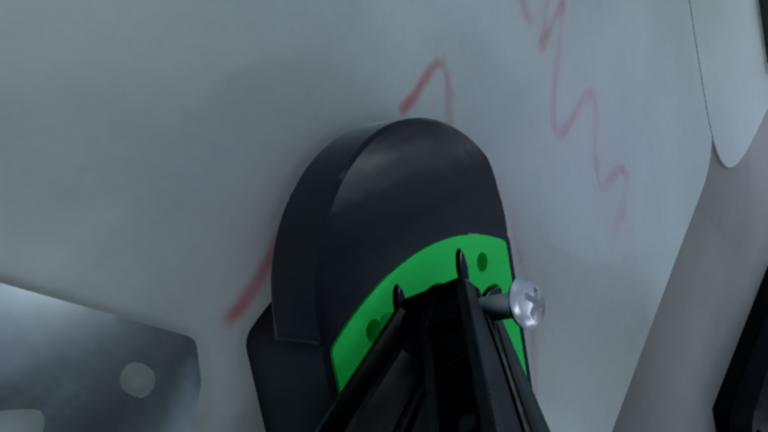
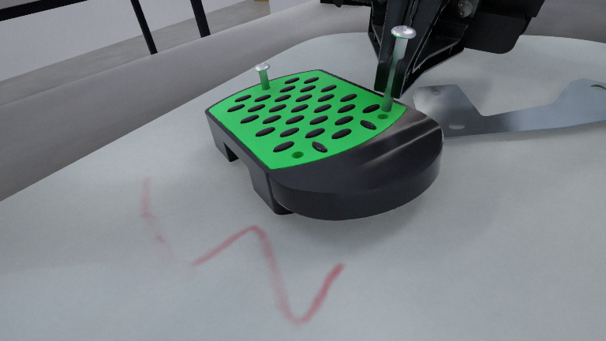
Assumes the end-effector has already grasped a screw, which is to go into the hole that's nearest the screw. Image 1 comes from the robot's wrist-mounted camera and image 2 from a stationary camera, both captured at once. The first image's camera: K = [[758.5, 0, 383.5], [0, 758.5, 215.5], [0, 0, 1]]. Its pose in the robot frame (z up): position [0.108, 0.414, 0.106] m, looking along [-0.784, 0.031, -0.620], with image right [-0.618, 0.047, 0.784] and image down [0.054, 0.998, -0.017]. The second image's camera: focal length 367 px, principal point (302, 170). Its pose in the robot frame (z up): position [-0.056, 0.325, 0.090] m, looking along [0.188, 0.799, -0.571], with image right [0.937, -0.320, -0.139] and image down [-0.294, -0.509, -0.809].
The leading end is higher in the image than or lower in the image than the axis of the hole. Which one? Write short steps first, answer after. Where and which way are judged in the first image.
Leading end at (387, 324), hole at (374, 331)
Gap along the axis ≈ 3.6 mm
Pushed straight in, it lands at (371, 322)
Its miss has a component of 8.2 px toward the top of the picture
Scale that way ≈ 5.73 px/mm
Offset = 8.2 / 5.73 = 1.4 mm
=> higher

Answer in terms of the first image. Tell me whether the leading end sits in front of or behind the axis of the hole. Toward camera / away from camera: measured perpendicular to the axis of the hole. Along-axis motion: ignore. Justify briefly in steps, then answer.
The first image: leading end at (387, 324), hole at (374, 331)
The second image: leading end at (386, 109), hole at (382, 116)
Let g be the gap along the axis, d the offset away from the first image's camera, and s the offset downward in the first image
s ≈ -1.4 mm
In the first image it looks 2.2 mm out along the axis: 0.78 g + 0.63 d = 2.2
In the second image it looks 1.2 mm across the axis (right is positive): -0.96 d - 0.27 s = 1.2
Solving: g = 3.5 mm, d = -0.9 mm
=> in front

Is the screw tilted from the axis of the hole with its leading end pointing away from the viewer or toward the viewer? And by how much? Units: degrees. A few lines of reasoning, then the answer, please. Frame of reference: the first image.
If it were straight, the screw would be seen about 52° from end-on
It's seen about 44° from end-on
Its back end leans 52 - 44 = 8° toward the viewer, so its leading end points away from the viewer
=> away, 8 degrees

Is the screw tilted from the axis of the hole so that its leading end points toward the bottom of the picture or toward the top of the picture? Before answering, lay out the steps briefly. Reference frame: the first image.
Leading end at (387, 324)
30 mm back along its center line: (529, 302)
If it were straight, that would be at (546, 338)
The difference has a component of 33.8 px toward the top of the picture
At about 6.85 px/mm, that's 33.8 / 6.85 = 4.9 mm
Its back end leans asin(4.9 / 30) = 9° that way, so its leading end points toward the bottom of the picture
=> down
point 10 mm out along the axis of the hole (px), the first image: (420, 335)
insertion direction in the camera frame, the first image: [-0.78, 0.02, 0.62]
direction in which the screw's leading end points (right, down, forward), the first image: [-0.68, 0.21, 0.70]
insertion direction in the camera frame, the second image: [0.14, 0.81, 0.57]
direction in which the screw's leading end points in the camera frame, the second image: [-0.04, 0.72, 0.69]
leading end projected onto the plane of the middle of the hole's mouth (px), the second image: (386, 117)
